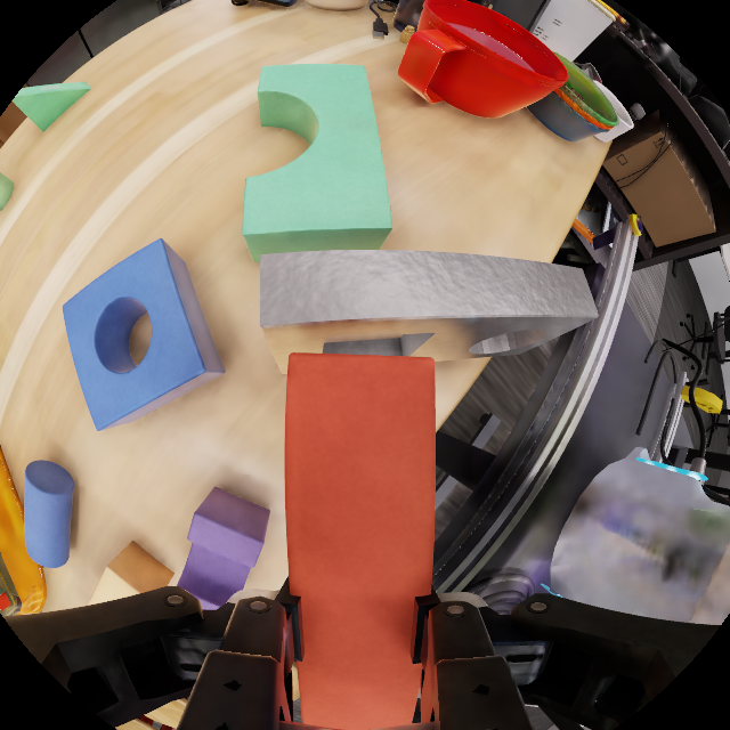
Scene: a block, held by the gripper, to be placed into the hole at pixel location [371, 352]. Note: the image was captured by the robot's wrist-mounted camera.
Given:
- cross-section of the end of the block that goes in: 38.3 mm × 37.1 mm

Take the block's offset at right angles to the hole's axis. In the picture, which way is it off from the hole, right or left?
left
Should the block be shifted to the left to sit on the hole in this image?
No
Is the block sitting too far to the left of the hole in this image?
Yes
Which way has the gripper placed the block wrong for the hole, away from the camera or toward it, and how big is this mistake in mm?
Toward the camera, 23 mm.
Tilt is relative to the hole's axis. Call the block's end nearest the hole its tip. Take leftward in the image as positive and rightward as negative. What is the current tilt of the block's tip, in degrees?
-8°
